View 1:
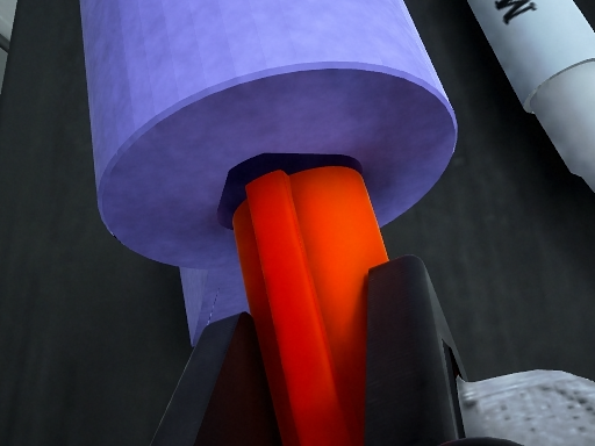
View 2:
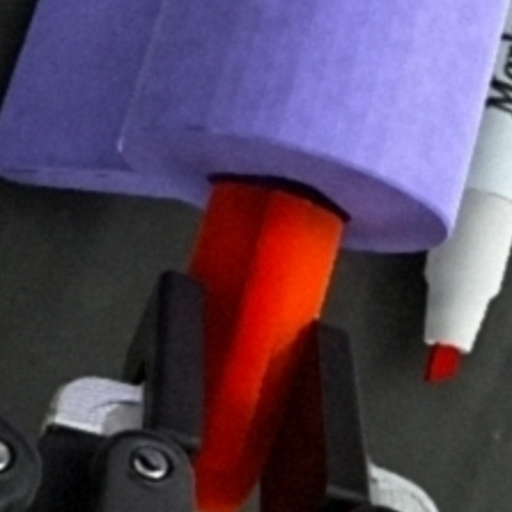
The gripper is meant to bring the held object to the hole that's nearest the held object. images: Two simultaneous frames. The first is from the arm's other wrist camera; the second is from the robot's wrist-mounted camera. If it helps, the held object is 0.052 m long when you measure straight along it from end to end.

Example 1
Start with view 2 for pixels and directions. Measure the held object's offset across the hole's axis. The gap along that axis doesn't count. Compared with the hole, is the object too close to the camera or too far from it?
Too far
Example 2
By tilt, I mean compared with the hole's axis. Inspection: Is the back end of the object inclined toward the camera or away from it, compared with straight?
The back end is inclined 1.9° toward the camera.
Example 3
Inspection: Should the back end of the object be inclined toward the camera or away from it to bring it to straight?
The back end should be inclined 1.9° away from the camera.
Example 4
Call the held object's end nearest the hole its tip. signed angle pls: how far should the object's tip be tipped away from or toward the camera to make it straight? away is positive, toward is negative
-1.9°
